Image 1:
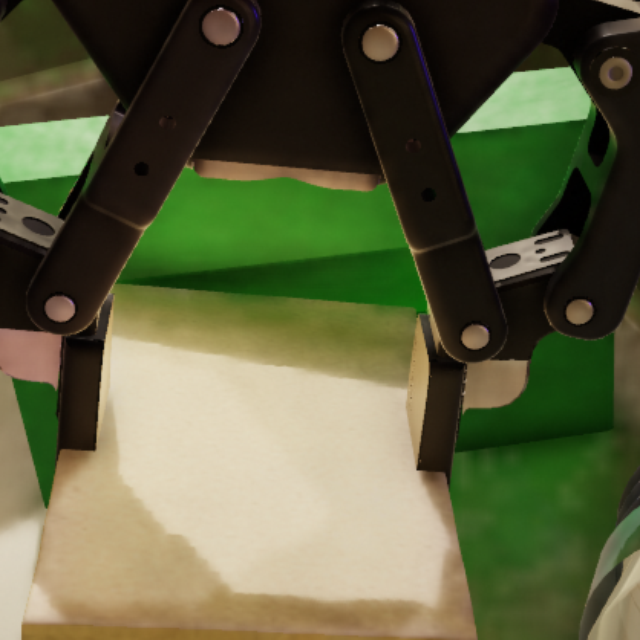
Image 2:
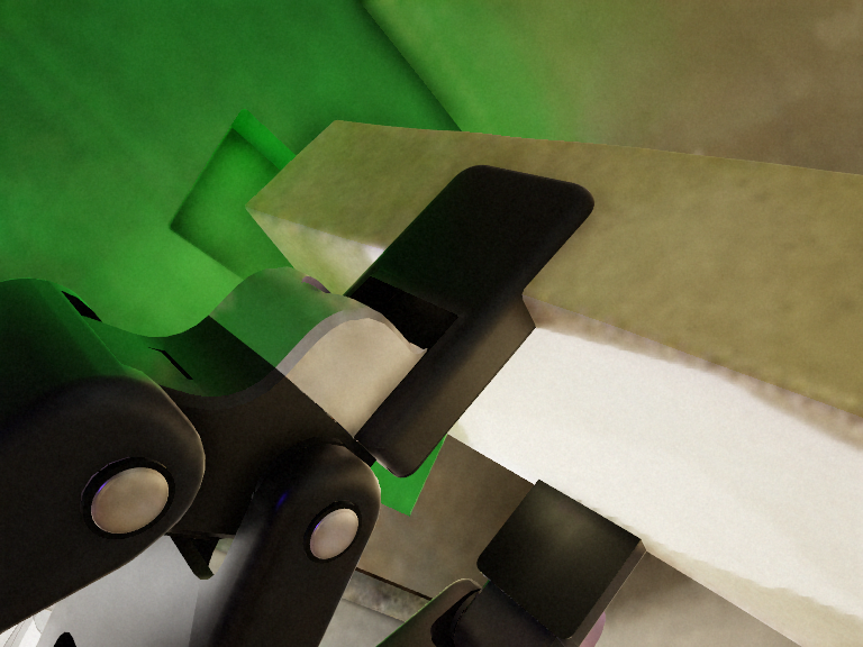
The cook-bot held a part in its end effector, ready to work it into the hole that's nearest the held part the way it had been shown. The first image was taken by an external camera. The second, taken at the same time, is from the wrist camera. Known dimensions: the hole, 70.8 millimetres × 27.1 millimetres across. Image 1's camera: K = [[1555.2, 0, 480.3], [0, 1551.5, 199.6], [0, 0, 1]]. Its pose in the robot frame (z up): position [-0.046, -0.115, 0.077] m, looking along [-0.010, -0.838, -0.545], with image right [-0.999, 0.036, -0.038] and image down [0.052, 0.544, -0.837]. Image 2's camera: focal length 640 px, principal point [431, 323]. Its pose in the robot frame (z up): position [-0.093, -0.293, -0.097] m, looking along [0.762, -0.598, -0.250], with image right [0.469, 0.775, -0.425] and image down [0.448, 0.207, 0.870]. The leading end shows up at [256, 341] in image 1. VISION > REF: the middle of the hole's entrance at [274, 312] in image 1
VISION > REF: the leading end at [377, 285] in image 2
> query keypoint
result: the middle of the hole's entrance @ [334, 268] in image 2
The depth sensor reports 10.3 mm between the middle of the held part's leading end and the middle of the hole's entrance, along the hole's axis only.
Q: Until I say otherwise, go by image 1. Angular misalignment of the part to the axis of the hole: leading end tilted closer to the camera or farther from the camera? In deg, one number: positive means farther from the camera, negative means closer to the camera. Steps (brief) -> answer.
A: If it were straight, the part would be seen about 38° from end-on
It's seen about 29° from end-on
Its tail end leans 38 - 29 = 9° closer to the camera, so its leading end points farther from the camera
Answer: 9
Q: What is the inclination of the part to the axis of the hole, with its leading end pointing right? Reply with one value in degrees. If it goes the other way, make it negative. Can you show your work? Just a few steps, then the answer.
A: Leading end at [256, 341]
50 mm back along its center line: [252, 469]
If it were straight, that would be at [264, 499]
The difference has a component of 10.0 px left
At about 5.3 px/mm, that's 10.0 / 5.3 = 1.9 mm
Its tail end leans asin(1.9 / 50) = 2° that way, so its leading end points right
Answer: 2
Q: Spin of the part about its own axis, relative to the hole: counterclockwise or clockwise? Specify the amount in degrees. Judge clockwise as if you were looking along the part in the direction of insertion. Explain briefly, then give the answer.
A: Across its leading end, its midline runs from [98, 330] to [408, 351]
Matched to the hole, that would run from [100, 357] to [409, 324]
So it's rolled about 12° clockwise
Answer: Clockwise, 12°
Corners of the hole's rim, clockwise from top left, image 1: [105, 282], [427, 244], [434, 340], [125, 378]
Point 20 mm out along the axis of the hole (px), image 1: [278, 367]
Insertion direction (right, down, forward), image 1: [-0.15, -0.53, 0.83]
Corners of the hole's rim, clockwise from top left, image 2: [242, 106], [447, 295], [402, 388], [165, 226]
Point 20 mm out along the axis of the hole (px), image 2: [396, 277]
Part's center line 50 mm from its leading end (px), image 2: [566, 364]
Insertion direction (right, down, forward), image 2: [-0.71, -0.15, 0.68]
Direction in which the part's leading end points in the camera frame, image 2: [-0.66, -0.29, 0.69]
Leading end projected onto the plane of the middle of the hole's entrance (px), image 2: [346, 280]
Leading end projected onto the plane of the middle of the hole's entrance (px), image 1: [254, 313]
